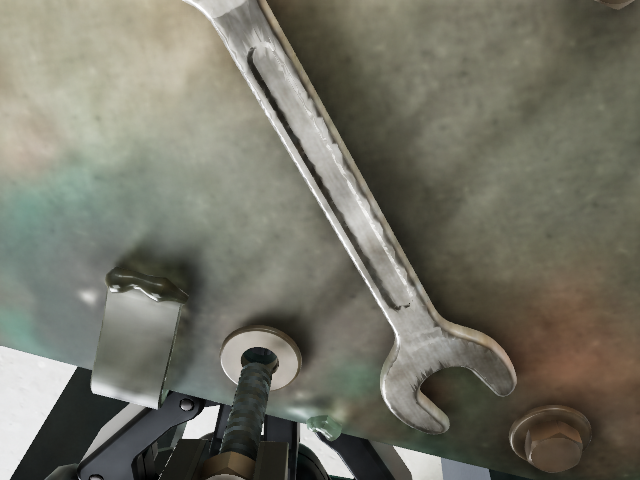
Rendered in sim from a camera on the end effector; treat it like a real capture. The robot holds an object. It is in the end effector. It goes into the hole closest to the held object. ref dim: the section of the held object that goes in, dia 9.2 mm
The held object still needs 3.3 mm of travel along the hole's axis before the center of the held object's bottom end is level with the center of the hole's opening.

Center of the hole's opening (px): [259, 362]
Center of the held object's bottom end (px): [256, 374]
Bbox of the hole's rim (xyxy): [240, 346, 279, 377]
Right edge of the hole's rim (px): [278, 366]
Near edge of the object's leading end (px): [259, 361]
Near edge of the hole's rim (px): [263, 347]
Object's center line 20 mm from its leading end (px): [246, 420]
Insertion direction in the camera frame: [0.07, -0.48, 0.87]
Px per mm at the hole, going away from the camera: 2.7
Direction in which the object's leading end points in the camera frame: [0.05, -0.40, 0.91]
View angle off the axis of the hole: 41 degrees
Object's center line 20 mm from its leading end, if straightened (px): [244, 425]
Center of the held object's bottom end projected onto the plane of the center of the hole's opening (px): [258, 366]
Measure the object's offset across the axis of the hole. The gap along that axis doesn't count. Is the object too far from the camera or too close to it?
Too far from the camera, by 2 mm.
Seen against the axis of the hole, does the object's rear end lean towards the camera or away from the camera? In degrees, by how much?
5 degrees towards
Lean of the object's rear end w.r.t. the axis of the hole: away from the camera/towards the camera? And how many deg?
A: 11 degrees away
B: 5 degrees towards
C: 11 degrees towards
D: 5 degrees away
B
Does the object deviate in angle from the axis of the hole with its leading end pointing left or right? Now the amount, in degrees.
0 degrees
